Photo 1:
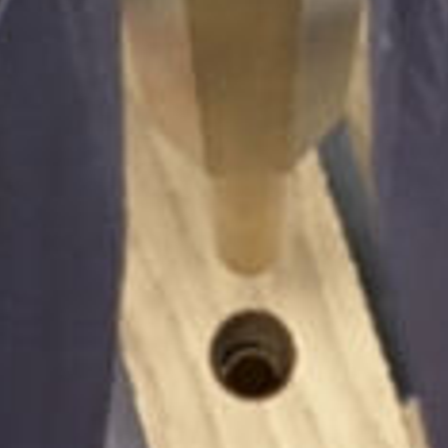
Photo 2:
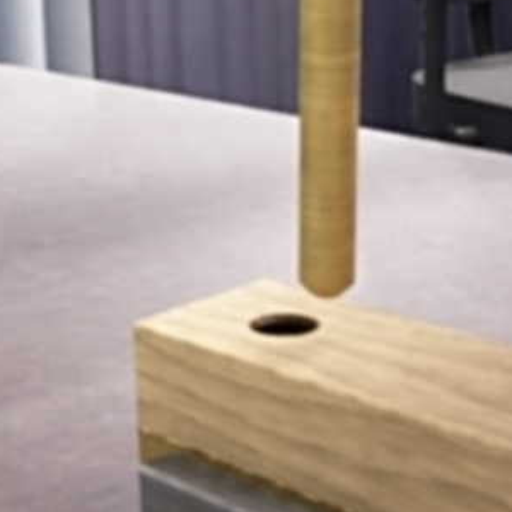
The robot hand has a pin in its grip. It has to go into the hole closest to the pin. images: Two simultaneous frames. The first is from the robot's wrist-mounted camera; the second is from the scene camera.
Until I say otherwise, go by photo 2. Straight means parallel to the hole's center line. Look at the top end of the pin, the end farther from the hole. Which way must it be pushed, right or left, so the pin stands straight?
Left
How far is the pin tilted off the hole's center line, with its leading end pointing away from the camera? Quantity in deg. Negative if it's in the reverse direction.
3.4
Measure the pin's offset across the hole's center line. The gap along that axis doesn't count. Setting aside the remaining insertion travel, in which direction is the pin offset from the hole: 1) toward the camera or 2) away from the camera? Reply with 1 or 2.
1
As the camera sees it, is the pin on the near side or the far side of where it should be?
the near side
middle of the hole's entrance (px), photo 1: (253, 354)
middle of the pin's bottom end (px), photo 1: (249, 245)
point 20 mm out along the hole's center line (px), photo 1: (255, 332)
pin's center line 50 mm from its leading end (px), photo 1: (243, 36)
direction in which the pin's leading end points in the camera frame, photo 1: [0.00, 0.41, 0.91]
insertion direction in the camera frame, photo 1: [-0.01, 0.34, 0.94]
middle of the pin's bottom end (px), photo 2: (326, 293)
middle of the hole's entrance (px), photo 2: (283, 324)
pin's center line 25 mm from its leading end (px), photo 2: (329, 60)
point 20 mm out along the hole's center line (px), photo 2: (277, 146)
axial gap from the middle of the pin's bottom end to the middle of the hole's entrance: 0.6 cm
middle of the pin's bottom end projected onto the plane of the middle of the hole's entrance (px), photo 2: (328, 347)
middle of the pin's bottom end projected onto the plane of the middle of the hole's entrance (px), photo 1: (248, 255)
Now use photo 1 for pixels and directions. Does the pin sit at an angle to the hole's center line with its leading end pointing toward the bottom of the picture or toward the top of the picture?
down
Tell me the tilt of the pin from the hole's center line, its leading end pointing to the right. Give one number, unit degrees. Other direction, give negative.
0.5
